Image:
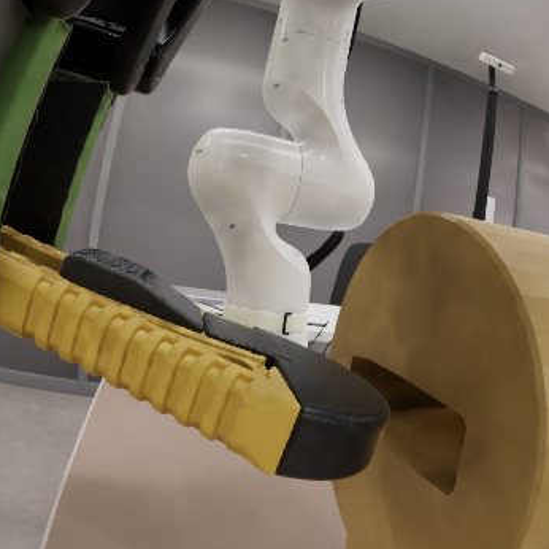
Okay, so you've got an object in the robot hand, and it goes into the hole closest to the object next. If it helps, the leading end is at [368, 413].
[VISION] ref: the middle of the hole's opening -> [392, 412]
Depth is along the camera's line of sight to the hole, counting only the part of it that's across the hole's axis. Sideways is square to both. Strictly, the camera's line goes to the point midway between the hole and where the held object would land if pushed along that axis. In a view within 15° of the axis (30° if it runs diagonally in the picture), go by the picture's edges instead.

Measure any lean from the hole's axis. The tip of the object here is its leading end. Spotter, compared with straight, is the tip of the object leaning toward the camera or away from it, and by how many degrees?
Away from the camera, 5°
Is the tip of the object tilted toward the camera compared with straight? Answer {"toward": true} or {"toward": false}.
{"toward": false}
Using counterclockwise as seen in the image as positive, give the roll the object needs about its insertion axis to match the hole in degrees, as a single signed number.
4
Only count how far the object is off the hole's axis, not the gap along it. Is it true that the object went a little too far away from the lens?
No
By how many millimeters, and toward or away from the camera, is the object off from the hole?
4 mm toward the camera.
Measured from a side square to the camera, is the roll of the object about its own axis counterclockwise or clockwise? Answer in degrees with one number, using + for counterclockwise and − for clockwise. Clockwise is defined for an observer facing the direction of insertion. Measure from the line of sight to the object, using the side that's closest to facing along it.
-17
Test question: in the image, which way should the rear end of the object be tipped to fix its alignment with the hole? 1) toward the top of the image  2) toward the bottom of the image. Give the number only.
2
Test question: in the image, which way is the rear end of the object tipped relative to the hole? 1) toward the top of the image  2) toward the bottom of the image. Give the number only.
1
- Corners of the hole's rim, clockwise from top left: [353, 350], [469, 412], [451, 502], [345, 410]
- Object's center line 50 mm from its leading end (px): [61, 308]
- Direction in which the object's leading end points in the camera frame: [0.85, 0.38, 0.36]
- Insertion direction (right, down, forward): [0.91, 0.15, 0.39]
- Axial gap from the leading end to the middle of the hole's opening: 7 mm
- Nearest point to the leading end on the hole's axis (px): [358, 413]
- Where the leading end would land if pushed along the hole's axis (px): [403, 412]
